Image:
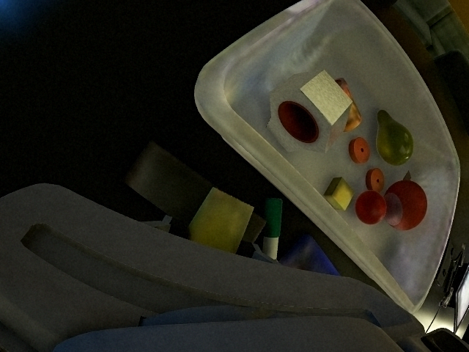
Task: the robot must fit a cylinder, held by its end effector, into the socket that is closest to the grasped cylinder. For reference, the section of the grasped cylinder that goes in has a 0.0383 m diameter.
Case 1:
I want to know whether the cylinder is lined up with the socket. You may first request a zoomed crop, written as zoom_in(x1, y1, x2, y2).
zoom_in(130, 80, 350, 300)
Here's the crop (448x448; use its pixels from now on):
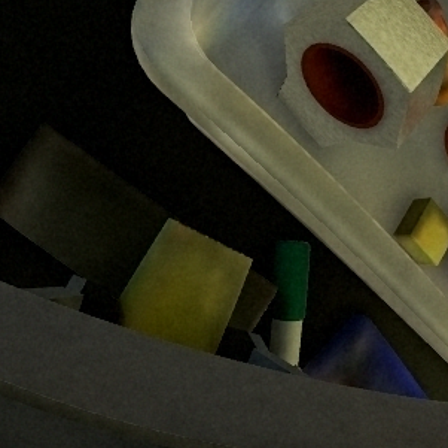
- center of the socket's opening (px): (340, 87)
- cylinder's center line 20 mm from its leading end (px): (184, 290)
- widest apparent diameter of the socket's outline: 91 px
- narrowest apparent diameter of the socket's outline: 53 px
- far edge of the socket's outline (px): (323, 104)
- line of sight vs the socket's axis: 54°
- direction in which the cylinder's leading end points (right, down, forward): [0.45, -0.89, 0.08]

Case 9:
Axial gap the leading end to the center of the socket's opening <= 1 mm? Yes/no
no
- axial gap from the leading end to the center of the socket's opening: 86 mm
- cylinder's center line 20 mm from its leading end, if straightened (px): (168, 279)
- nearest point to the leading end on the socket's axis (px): (194, 225)
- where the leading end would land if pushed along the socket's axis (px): (359, 93)

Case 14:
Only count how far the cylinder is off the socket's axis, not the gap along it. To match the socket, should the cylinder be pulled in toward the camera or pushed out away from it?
Pushed out

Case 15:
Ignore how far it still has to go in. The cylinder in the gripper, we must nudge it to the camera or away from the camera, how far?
Away from the camera, 7 mm.

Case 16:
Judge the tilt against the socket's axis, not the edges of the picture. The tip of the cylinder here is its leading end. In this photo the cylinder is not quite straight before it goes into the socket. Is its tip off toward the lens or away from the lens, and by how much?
Toward the lens, 10°

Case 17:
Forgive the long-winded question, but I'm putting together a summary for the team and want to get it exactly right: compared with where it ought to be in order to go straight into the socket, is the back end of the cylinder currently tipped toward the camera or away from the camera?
Away

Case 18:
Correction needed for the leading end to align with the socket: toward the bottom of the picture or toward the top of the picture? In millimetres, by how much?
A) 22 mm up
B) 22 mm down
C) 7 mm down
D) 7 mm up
D
